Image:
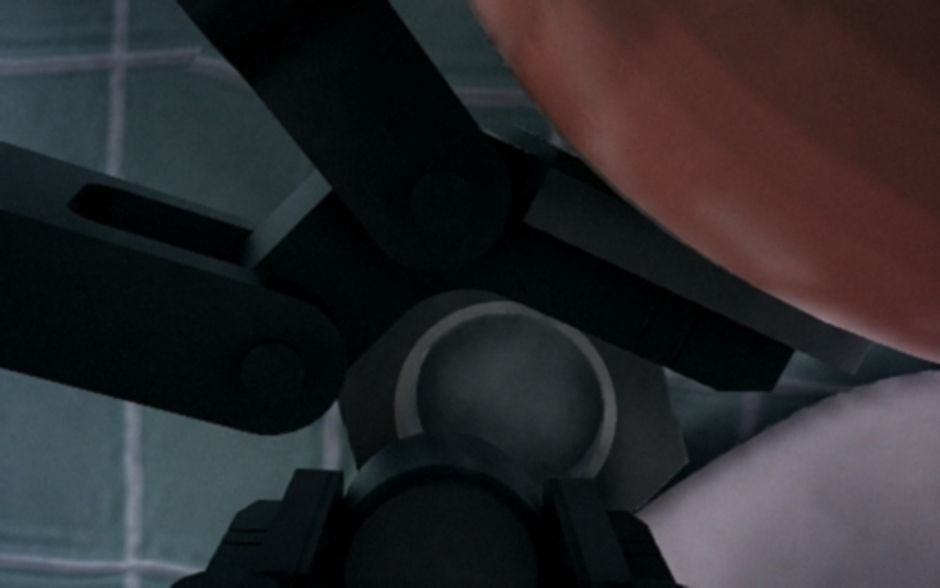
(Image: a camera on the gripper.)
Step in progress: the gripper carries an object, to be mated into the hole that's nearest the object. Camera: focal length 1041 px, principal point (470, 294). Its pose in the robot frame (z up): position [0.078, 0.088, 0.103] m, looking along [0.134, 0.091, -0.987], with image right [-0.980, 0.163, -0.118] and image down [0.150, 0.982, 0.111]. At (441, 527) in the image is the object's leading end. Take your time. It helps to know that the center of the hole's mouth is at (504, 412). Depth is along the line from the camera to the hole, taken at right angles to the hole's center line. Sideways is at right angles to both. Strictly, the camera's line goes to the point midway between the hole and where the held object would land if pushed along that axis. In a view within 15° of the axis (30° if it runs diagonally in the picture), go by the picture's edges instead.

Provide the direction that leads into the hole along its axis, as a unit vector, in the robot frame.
[0.00, 0.00, -1.00]

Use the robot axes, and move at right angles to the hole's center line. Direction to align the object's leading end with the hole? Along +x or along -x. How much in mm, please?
-x, 10.9 mm

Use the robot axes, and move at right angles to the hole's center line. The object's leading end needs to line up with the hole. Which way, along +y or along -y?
-y

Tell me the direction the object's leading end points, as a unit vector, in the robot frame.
[0.13, -0.09, -0.99]

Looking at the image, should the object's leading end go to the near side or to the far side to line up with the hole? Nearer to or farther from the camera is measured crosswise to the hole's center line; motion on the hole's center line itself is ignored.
Near side

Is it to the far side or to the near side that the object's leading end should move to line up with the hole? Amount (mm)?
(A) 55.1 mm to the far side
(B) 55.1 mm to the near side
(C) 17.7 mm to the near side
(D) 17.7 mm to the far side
C

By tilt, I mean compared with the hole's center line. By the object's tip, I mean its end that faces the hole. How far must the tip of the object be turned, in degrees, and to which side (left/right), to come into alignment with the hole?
9 degrees, right
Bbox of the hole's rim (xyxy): [406, 313, 604, 508]
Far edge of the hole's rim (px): (467, 500)
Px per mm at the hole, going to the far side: 6.2
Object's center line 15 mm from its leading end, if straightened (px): (425, 564)
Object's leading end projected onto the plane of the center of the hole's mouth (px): (450, 506)
